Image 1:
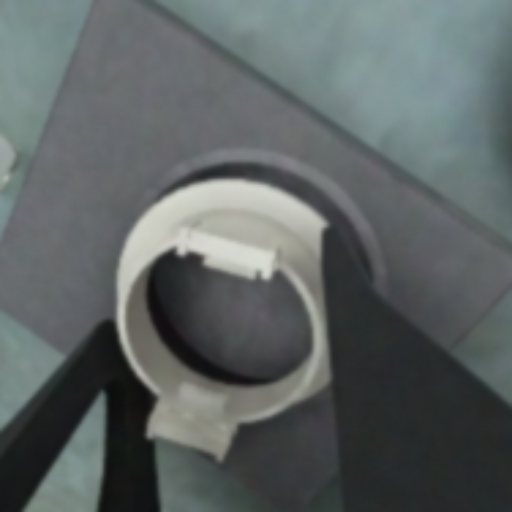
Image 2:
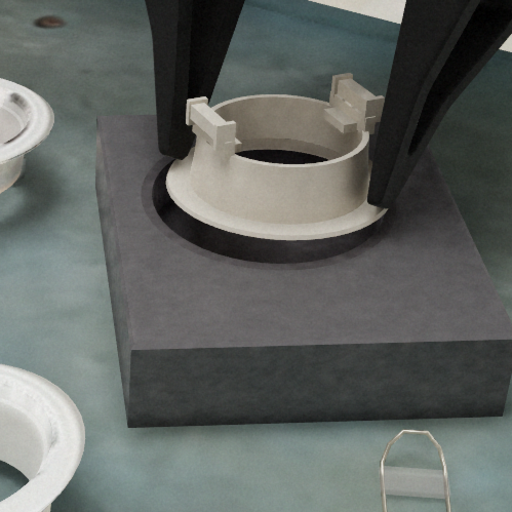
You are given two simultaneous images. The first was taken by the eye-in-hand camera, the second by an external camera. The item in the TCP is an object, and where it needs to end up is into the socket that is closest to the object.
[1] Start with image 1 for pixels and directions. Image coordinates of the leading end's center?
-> [235, 303]

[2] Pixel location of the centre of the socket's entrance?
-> [244, 291]

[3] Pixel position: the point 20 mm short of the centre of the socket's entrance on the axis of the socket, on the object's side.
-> [217, 320]

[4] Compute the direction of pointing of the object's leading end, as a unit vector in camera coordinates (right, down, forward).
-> [0.20, -0.36, 0.91]

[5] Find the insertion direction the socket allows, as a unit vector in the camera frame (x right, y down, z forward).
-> [0.27, -0.31, 0.91]

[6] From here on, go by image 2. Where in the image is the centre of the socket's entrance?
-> [267, 197]

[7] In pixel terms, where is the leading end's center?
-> [278, 188]

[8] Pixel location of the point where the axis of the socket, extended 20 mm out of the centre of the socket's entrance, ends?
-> [273, 134]

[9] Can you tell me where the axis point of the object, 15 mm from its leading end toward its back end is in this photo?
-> [282, 139]

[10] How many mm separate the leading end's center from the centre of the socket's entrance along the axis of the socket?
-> 2.9 mm

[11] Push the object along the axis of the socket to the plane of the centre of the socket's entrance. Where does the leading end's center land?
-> [277, 197]

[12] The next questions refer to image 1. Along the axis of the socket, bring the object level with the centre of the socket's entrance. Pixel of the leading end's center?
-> [239, 299]

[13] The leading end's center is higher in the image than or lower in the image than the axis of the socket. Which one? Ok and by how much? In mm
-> 2.3 mm lower

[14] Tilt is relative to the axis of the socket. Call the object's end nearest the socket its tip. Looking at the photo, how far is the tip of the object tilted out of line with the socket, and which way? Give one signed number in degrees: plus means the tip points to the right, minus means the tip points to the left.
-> -4°

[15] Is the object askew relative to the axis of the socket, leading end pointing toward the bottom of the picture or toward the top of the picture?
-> up
